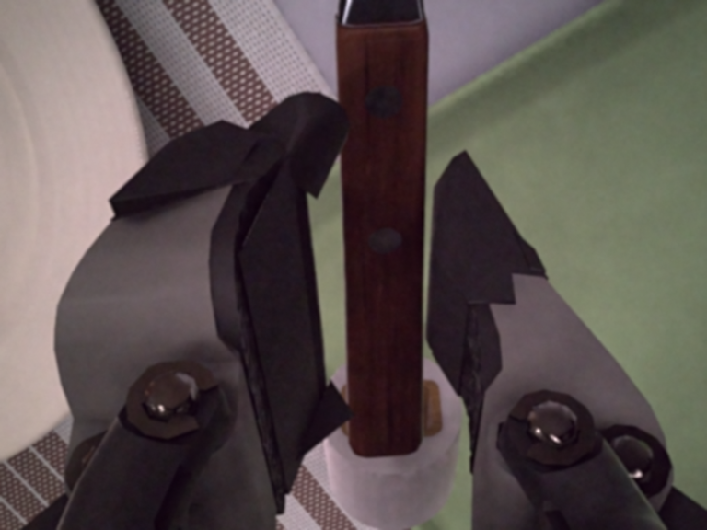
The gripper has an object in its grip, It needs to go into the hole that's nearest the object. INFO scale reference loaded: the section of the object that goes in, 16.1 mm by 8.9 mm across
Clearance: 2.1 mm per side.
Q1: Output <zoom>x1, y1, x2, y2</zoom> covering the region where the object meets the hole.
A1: <zoom>130, 170, 490, 530</zoom>
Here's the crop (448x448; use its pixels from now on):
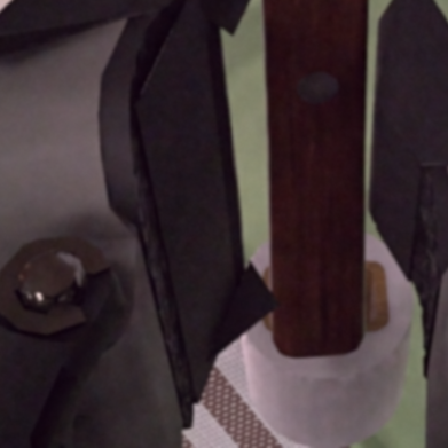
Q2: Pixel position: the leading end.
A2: x=317, y=340
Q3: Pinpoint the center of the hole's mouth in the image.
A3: x=324, y=296
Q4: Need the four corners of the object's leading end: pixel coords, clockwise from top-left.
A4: x=278, y=323, x=352, y=318, x=357, y=357, x=280, y=362
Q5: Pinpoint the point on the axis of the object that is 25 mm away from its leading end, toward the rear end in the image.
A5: x=316, y=247
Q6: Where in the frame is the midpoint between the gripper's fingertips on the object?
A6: x=315, y=32
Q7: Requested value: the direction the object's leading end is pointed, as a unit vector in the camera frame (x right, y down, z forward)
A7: [0.03, 0.74, 0.67]
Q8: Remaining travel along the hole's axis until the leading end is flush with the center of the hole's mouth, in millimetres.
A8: 16 mm
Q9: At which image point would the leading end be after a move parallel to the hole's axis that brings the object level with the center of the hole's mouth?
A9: x=318, y=381
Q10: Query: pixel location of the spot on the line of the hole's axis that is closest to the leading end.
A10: x=324, y=252
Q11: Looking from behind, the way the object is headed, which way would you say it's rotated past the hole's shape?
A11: Counterclockwise.
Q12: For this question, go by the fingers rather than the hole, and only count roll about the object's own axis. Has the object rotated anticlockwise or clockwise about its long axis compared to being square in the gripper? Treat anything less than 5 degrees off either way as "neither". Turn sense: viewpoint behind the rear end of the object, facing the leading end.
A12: neither
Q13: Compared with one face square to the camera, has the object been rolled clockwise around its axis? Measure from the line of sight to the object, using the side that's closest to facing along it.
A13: no
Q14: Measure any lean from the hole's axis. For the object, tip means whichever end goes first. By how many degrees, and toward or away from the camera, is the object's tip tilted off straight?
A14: 8 degrees, toward the camera.
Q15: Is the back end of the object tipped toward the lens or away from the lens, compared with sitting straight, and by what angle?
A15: Away from the lens, 8°
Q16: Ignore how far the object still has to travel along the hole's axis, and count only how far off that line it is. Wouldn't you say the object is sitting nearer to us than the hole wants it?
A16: Yes
